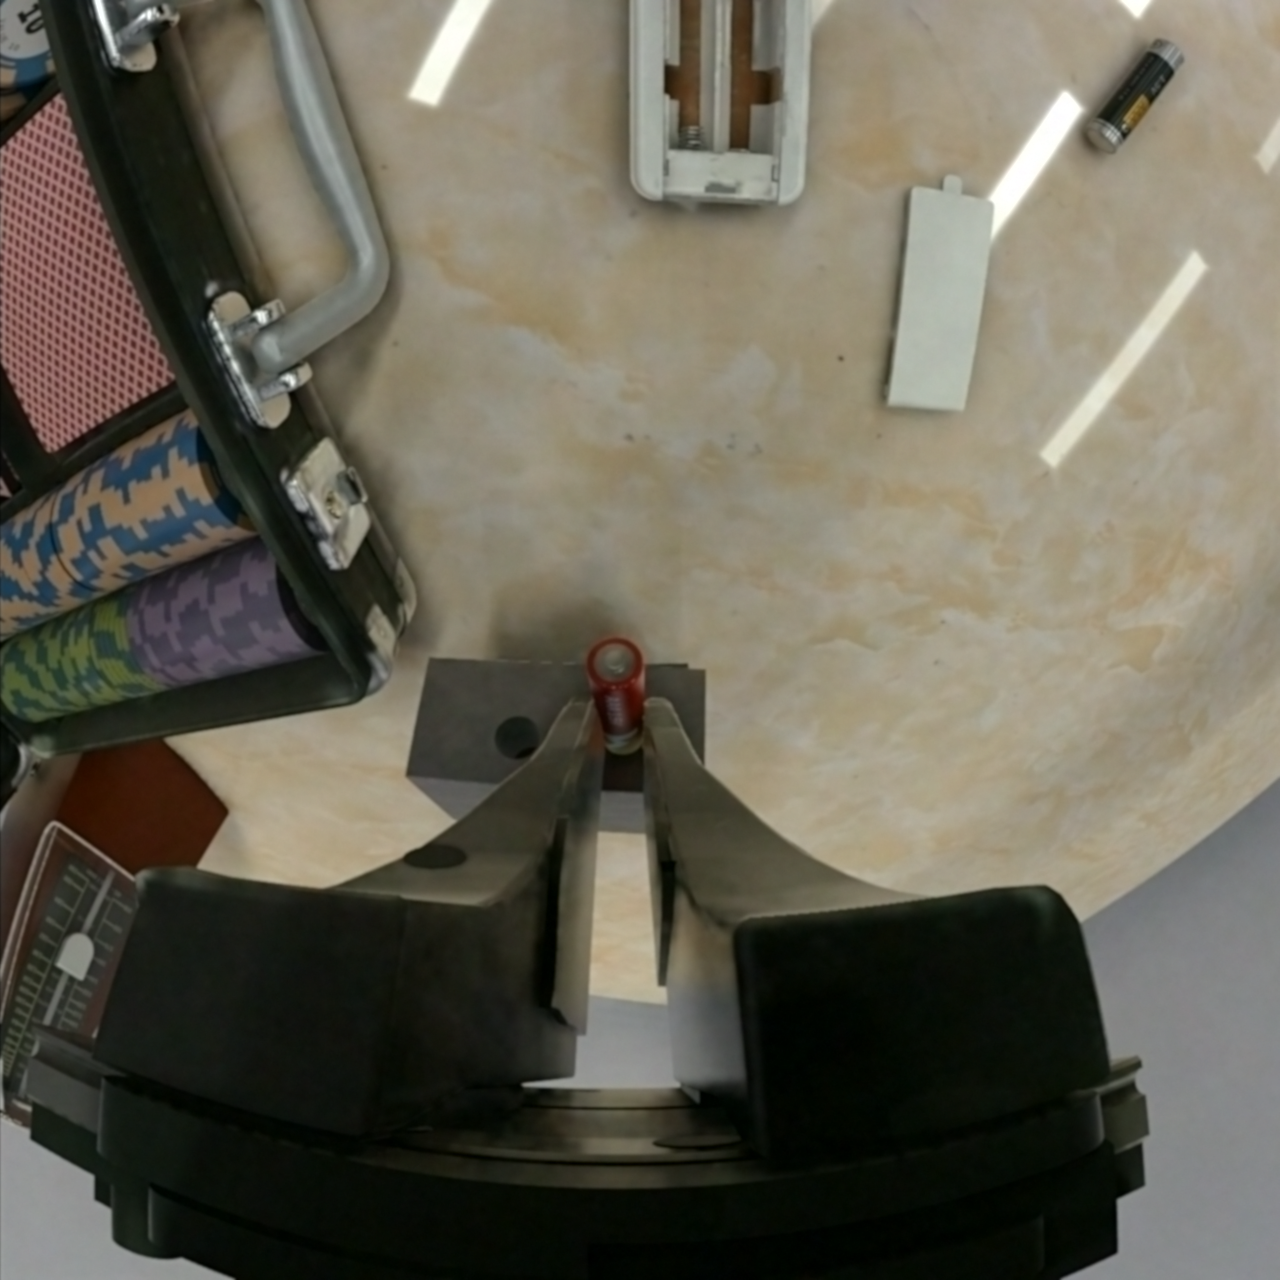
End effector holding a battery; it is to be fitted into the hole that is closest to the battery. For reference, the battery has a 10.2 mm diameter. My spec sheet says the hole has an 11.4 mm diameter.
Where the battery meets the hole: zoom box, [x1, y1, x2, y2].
[480, 600, 700, 820]
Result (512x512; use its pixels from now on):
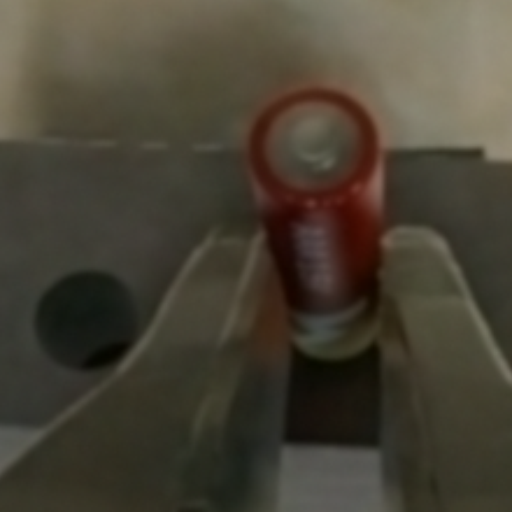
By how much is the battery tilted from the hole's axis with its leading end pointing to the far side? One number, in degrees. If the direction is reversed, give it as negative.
4
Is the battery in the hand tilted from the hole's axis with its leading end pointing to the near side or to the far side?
Far side
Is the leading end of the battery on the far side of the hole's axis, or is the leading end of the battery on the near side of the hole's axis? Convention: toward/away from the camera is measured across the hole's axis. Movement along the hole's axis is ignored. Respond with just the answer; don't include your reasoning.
Far side
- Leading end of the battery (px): [333, 313]
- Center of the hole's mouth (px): [433, 338]
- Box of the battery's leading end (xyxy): [283, 265, 383, 361]
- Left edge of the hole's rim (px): [377, 339]
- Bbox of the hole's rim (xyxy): [378, 287, 488, 390]
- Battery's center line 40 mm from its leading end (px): [315, 160]
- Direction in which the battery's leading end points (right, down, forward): [0.01, 0.43, 0.90]
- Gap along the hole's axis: 3.0 mm
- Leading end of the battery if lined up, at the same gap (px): [433, 328]
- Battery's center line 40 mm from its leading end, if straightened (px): [312, 129]
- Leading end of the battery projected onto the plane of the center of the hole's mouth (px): [334, 323]
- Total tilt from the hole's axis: 4°
